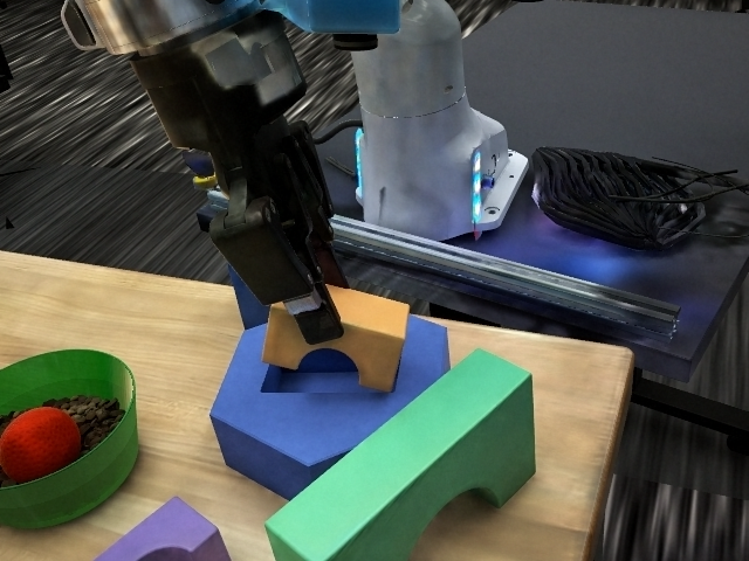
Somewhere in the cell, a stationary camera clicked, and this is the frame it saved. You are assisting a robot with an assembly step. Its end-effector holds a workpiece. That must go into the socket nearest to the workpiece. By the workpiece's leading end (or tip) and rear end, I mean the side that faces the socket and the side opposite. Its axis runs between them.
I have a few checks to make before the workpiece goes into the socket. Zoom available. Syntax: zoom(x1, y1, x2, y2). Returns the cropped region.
zoom(160, 200, 450, 490)
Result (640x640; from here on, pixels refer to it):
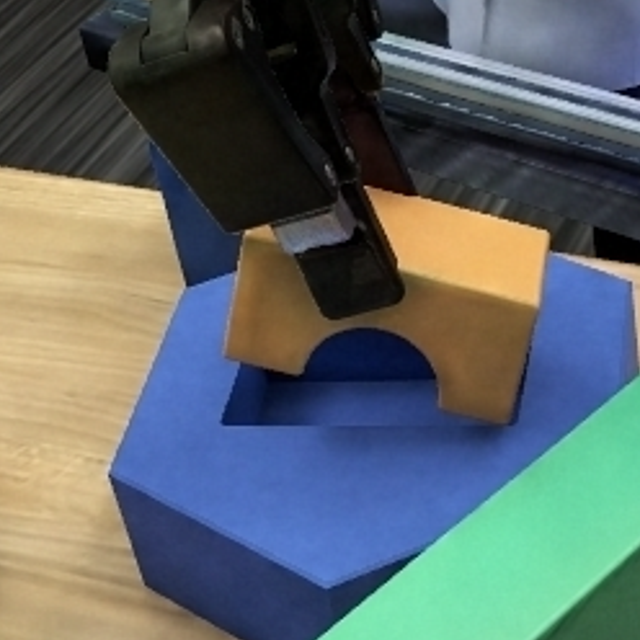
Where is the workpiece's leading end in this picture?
(375,353)
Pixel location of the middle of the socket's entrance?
(380,372)
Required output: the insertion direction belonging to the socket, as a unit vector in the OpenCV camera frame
[0.12, 0.82, 0.56]
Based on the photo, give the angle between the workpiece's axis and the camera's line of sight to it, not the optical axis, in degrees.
55°
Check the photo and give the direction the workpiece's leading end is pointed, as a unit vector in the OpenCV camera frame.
[-0.23, 0.84, 0.49]
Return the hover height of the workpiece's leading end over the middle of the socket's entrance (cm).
1.45 cm
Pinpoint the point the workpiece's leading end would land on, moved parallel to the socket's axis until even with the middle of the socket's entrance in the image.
(383,393)
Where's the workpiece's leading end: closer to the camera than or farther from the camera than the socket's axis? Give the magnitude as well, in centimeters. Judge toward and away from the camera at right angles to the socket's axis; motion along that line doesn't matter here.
Closer, 0.93 cm
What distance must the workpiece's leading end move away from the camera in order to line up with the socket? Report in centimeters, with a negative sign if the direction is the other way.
0.93
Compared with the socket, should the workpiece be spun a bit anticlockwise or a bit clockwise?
clockwise
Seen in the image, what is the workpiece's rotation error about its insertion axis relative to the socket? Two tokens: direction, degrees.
anticlockwise 2
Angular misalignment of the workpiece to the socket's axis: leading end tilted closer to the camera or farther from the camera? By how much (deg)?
Closer, 1°
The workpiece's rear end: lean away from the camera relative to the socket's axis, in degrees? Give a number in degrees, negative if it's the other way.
1
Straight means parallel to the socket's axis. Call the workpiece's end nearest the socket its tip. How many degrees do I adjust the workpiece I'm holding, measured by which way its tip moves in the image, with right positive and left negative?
21°
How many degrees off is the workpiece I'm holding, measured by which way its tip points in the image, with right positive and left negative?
-21°
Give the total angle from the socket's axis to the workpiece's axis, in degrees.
21°
